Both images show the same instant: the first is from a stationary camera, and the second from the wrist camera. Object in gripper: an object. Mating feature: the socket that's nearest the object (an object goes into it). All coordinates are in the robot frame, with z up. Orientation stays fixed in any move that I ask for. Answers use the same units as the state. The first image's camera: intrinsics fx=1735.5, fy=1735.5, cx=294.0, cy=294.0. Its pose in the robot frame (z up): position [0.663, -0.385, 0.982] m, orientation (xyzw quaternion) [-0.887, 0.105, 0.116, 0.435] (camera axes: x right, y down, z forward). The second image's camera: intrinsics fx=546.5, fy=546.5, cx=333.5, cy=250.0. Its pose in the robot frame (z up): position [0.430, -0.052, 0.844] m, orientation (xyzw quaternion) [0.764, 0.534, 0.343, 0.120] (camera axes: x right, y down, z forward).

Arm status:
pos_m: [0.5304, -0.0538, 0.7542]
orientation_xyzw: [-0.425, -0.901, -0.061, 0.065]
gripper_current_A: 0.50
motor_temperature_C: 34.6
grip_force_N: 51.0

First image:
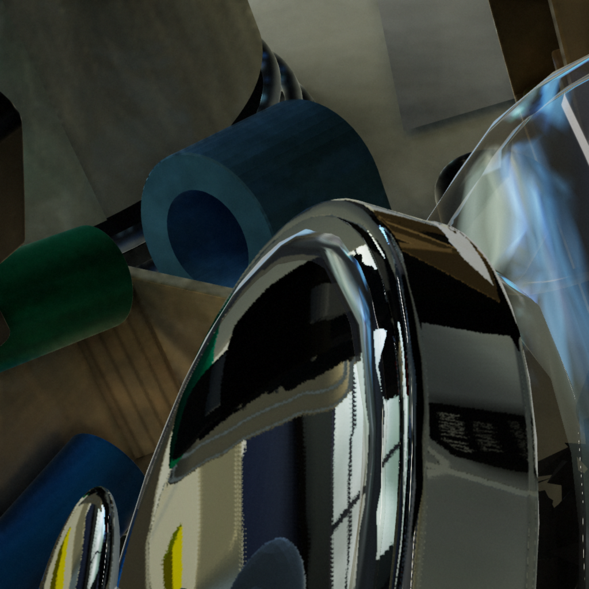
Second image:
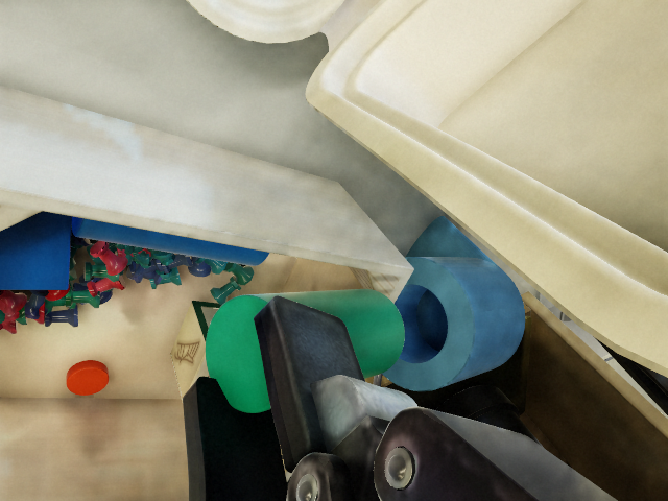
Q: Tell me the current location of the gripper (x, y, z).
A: [0.5304, -0.0538, 0.7542]

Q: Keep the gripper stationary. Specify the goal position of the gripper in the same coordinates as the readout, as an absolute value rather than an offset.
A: [0.5304, -0.0538, 0.7542]

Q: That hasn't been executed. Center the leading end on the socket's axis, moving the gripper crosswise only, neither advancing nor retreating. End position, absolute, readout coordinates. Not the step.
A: [0.5327, -0.0575, 0.7504]
